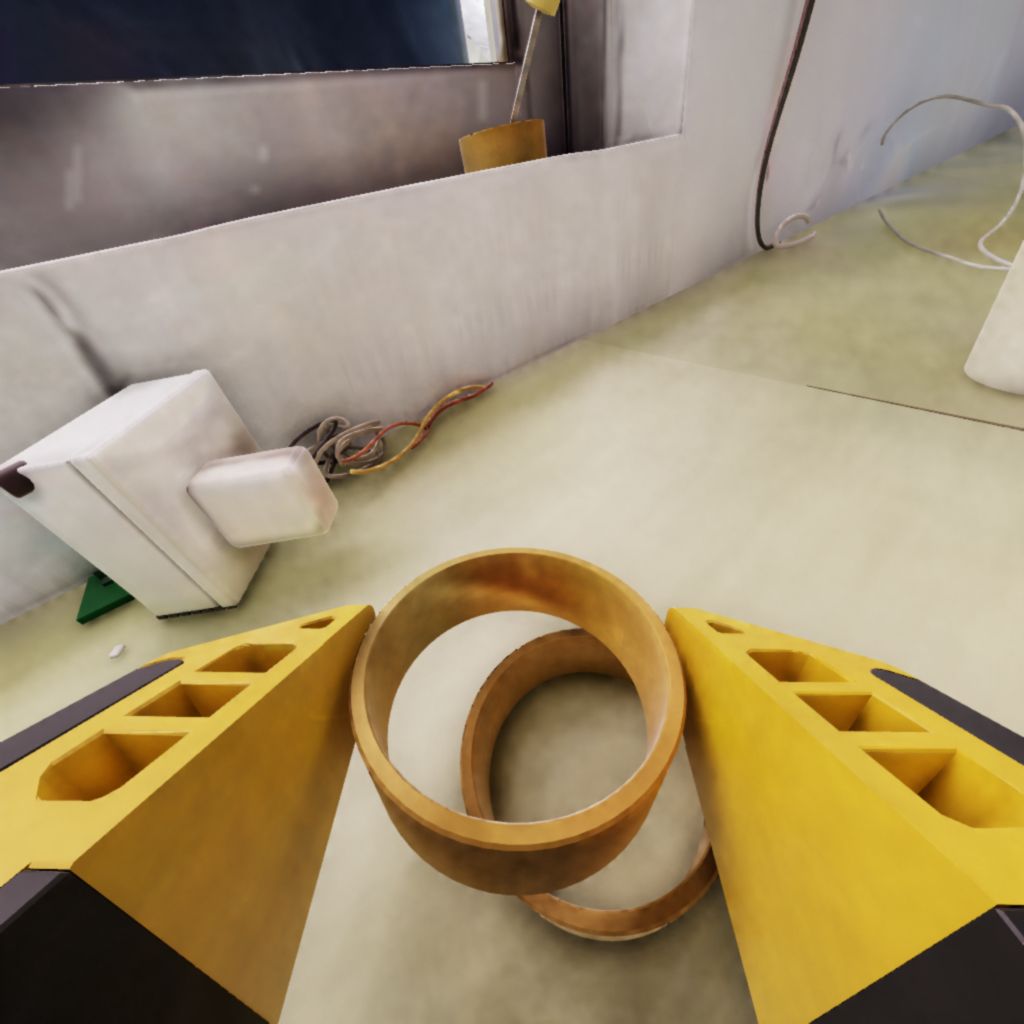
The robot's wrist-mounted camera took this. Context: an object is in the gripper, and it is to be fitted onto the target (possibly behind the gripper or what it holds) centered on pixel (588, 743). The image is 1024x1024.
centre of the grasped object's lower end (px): (516, 707)
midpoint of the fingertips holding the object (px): (517, 622)
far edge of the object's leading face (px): (500, 604)
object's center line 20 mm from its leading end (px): (516, 657)
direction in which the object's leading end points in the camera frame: [0.01, 0.83, 0.56]
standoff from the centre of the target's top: 10.5 mm
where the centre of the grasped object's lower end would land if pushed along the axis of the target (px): (522, 724)
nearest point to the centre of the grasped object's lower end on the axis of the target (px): (587, 727)
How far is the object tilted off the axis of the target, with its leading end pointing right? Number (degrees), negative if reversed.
-9
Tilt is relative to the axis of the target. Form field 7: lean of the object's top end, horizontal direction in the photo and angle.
Right, 9°
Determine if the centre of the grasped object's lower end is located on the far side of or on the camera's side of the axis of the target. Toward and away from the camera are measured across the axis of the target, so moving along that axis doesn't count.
far side
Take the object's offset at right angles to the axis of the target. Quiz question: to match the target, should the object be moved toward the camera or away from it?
Toward it
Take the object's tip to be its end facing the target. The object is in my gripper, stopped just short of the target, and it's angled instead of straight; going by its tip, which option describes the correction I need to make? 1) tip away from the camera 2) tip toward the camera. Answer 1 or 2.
1
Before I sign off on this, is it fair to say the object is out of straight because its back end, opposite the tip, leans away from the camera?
Yes
